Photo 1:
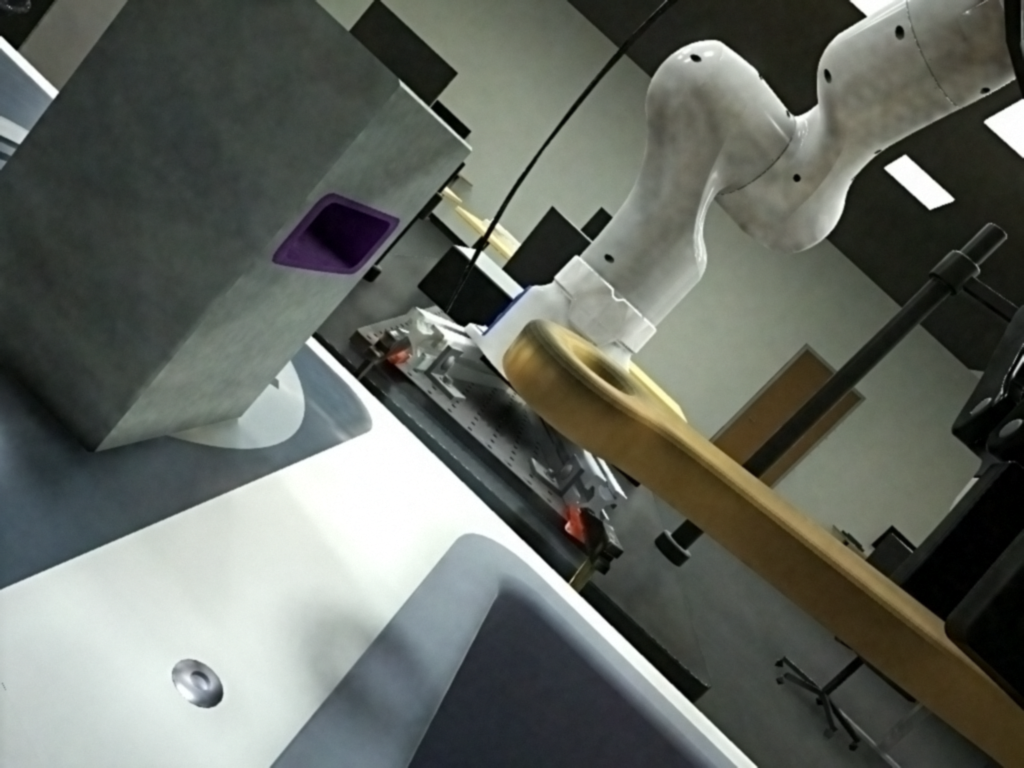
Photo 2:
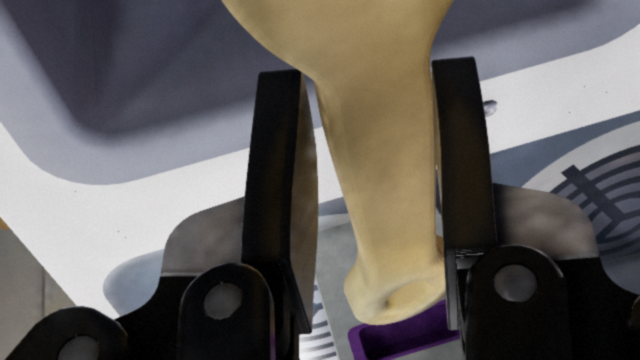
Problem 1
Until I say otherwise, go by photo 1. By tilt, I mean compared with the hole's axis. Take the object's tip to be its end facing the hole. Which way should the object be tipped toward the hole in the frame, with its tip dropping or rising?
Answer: rising
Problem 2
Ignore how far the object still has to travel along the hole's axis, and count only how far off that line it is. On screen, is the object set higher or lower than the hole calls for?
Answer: higher
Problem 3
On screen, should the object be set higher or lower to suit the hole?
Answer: lower
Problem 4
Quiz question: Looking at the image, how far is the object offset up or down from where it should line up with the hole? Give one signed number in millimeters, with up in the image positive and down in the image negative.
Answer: +8 mm
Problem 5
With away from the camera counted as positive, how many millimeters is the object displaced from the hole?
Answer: 1 mm
